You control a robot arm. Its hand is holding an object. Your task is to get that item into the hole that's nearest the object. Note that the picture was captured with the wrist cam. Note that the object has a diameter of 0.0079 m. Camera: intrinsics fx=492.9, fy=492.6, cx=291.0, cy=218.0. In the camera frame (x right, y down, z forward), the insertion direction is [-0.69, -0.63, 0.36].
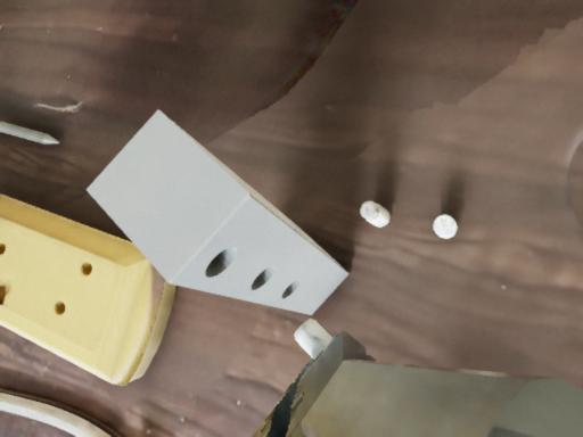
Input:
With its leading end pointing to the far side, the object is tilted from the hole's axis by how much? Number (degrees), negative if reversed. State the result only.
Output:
4

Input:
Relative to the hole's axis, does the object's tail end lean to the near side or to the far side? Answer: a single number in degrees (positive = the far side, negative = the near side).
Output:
-4

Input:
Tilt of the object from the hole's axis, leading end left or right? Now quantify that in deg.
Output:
right, 1°

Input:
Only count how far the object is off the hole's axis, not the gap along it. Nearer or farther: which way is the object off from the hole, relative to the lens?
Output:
Nearer

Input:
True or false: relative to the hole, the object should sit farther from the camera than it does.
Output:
True

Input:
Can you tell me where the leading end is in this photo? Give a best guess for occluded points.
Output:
(303, 327)

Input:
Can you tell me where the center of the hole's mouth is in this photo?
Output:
(263, 278)

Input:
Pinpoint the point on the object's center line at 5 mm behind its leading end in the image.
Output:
(317, 342)

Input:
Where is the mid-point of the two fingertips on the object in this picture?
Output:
(335, 352)

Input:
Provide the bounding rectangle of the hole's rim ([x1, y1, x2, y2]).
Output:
[251, 266, 275, 290]

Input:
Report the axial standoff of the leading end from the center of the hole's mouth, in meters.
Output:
0.0197 m

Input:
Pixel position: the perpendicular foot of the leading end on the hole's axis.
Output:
(313, 328)

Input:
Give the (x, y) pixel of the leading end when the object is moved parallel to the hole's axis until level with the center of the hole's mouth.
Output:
(250, 273)
